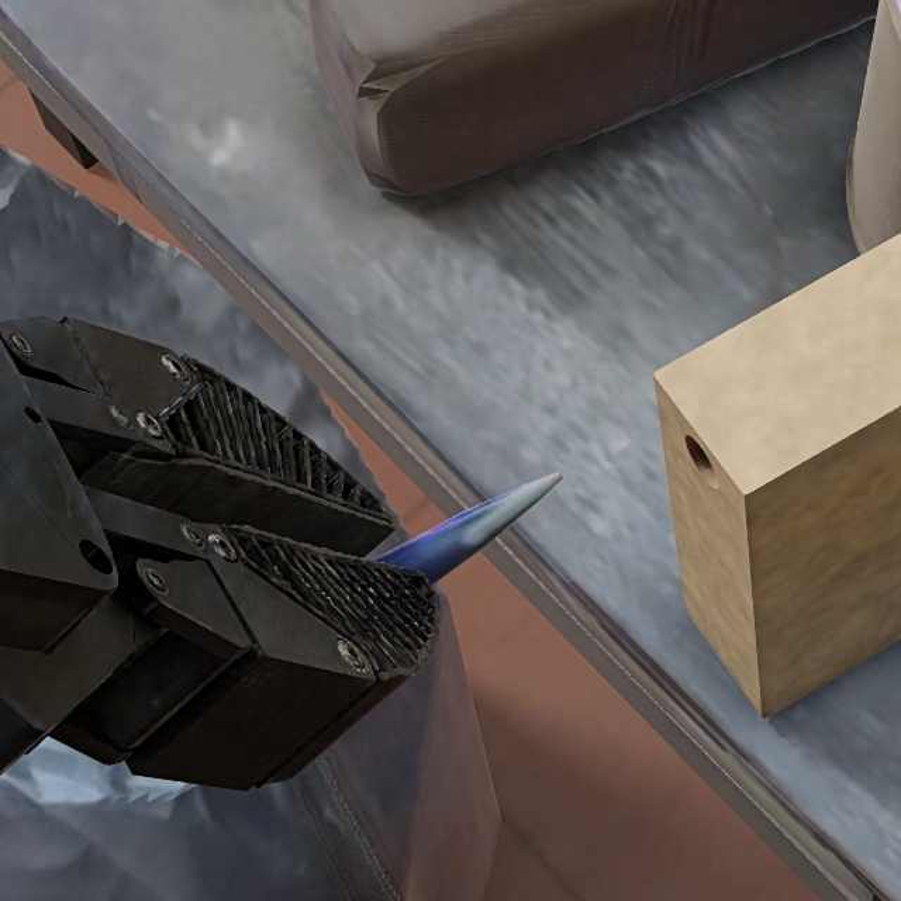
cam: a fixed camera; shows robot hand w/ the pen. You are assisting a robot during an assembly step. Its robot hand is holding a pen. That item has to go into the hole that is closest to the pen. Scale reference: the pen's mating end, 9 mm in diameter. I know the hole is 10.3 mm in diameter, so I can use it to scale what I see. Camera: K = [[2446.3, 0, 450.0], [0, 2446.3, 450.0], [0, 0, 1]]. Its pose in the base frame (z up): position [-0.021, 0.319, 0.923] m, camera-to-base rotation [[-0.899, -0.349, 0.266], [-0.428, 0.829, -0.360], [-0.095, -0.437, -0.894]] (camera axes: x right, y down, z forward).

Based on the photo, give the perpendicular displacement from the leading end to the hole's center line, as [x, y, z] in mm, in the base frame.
[-8.1, 5.6, -1.7]
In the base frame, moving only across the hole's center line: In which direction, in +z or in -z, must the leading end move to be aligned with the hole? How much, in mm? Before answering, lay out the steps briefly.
Move down in the image ≈ 9.7 mm, along [-0.76, 0.52, -0.39]
Move away from the camera ≈ -2.2 mm, along [0.32, -0.22, -0.92]
z: 9.7 × -0.39 + -2.2 × -0.92 = -1.8 mm
Answer: 1.8 mm -z
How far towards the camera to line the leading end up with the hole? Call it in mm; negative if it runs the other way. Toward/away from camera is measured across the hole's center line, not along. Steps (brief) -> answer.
Leading end at (561, 474), hole at (701, 461)
Gap along the axis ≈ 21.3 mm
Pushed straight in, it lands at (670, 412)
Its miss has a component of 3.1 px away from the camera
Scale that way ≈ 1.39 px/mm
Offset = 3.1 / 1.39 = 2.2 mm
Answer: 2.2
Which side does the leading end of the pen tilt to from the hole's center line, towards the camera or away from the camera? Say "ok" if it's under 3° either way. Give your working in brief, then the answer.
Leading end at (561, 474)
20 mm back along its center line: (459, 538)
If it were straight, that would be at (457, 533)
The difference has a component of 1.3 px away from the camera
At about 0.8 px/mm, that's 1.3 / 0.8 = 1.6 mm
Its rear end leans asin(1.6 / 20) = 5° that way, so its leading end points towards the camera
Answer: Towards
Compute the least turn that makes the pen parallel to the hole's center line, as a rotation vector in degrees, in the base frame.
[4, -3, 0]
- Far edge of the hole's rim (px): (695, 465)
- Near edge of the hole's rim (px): (708, 458)
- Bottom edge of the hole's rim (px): (717, 488)
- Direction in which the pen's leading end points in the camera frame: [0.85, -0.53, 0.06]
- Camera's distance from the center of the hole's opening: 40.8 cm
